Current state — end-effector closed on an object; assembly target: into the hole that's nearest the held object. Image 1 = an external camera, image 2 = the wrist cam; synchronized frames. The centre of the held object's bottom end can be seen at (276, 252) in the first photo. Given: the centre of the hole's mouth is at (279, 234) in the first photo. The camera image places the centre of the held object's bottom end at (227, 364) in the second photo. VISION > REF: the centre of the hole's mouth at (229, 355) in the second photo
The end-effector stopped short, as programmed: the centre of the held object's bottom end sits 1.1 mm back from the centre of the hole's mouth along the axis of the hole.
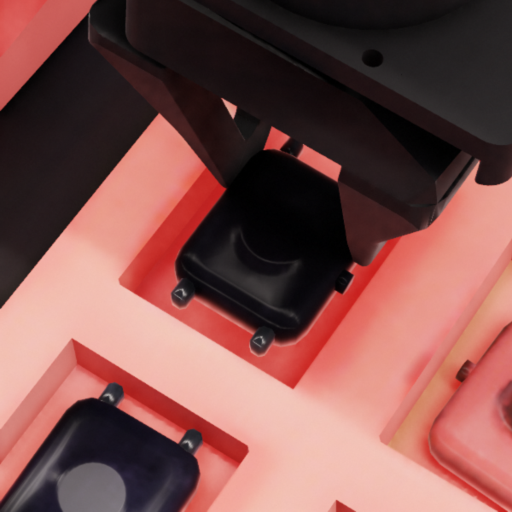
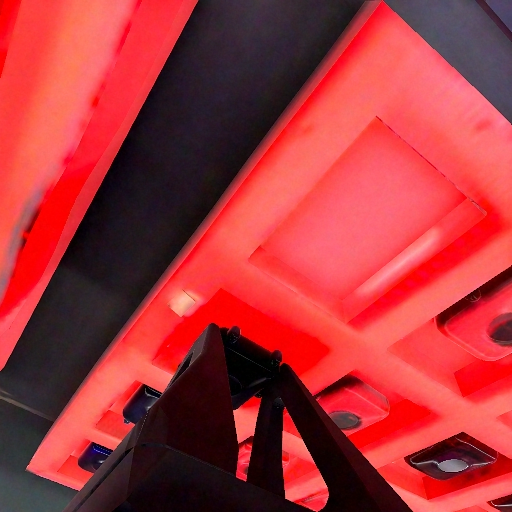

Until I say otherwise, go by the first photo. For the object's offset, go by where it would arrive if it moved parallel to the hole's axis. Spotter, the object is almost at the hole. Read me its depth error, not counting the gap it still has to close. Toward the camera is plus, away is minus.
+5.2 mm
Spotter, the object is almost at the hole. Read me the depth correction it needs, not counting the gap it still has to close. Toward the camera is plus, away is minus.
-5.2 mm
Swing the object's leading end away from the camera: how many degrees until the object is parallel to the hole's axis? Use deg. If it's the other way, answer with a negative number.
1
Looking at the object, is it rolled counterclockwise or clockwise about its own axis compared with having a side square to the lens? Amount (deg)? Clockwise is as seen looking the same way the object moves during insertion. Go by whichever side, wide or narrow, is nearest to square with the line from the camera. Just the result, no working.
31° clockwise
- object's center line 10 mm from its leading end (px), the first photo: (277, 232)
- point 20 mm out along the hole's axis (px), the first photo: (279, 195)
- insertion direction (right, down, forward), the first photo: [-0.08, 0.46, 0.89]
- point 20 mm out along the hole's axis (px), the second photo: (220, 395)
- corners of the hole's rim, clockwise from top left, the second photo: (221, 285), (317, 345), (234, 407), (150, 363)
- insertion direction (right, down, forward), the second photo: [0.10, -0.56, 0.82]
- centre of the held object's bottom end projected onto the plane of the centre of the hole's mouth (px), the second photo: (227, 362)
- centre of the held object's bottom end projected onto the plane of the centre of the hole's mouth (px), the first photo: (276, 254)
